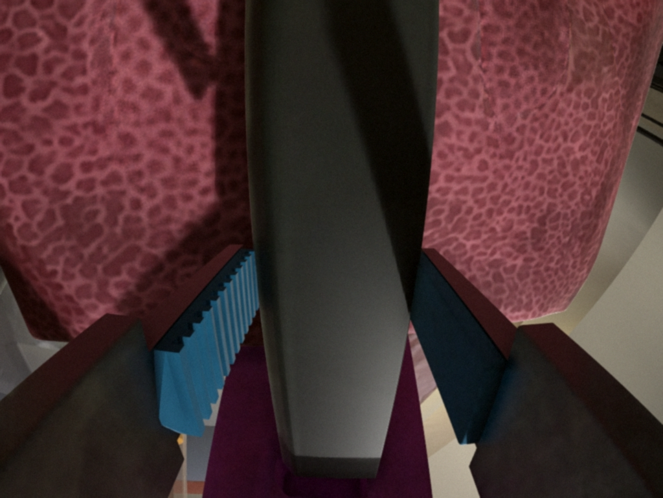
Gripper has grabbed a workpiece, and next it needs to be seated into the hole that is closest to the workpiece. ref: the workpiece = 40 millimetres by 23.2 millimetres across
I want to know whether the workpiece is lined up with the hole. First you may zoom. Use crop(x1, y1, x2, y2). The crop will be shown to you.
crop(100, 88, 510, 498)
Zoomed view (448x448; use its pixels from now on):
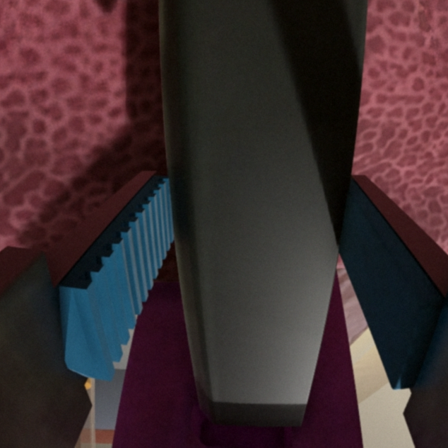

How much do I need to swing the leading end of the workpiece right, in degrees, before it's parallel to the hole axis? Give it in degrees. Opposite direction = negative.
0.4

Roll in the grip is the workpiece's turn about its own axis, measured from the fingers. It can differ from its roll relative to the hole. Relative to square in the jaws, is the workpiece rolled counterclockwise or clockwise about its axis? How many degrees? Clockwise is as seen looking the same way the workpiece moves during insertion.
Clockwise, 0.5°

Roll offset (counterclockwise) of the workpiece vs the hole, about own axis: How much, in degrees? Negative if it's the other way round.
-1.1

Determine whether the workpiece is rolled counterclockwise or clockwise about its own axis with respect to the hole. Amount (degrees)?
Clockwise, 1.1°

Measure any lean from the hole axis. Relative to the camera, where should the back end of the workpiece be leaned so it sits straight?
Toward the camera

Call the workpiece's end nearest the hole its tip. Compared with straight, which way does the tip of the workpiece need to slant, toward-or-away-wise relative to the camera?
Away from the camera

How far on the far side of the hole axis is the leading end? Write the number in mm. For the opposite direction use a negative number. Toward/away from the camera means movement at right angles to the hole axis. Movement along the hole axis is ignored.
6

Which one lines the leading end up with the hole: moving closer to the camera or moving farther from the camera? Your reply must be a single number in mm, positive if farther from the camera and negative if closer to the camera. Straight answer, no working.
-6

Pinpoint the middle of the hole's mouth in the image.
(241, 420)

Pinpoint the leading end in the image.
(250, 402)

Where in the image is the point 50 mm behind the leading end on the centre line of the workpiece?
(251, 323)

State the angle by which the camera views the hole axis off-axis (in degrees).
14.4°

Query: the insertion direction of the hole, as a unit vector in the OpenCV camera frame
[-0.01, 0.79, 0.62]

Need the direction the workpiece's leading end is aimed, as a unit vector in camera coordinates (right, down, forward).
[-0.02, 0.90, 0.43]

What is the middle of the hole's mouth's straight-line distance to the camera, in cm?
16.4 cm

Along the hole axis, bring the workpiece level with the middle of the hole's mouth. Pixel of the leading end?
(250, 407)

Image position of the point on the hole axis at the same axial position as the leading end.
(240, 415)
